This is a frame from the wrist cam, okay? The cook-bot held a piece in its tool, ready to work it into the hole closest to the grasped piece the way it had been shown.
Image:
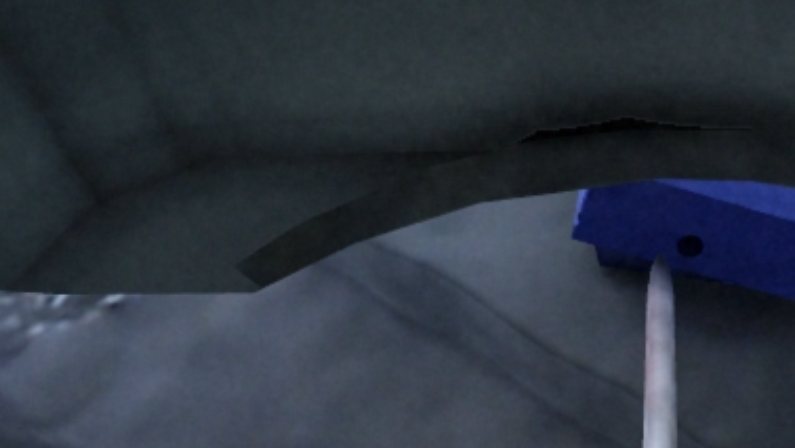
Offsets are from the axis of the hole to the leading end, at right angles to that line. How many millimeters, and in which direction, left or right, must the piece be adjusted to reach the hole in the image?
7.1 mm, right
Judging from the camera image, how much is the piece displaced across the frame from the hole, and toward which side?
7.1 mm toward the left
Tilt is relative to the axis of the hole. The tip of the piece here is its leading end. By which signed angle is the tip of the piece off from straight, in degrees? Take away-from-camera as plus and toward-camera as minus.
+3.6°
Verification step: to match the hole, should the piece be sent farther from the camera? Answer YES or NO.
YES
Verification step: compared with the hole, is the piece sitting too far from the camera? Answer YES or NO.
NO
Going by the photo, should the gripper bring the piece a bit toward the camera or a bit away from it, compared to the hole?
A bit away from the camera, 2.6 mm.
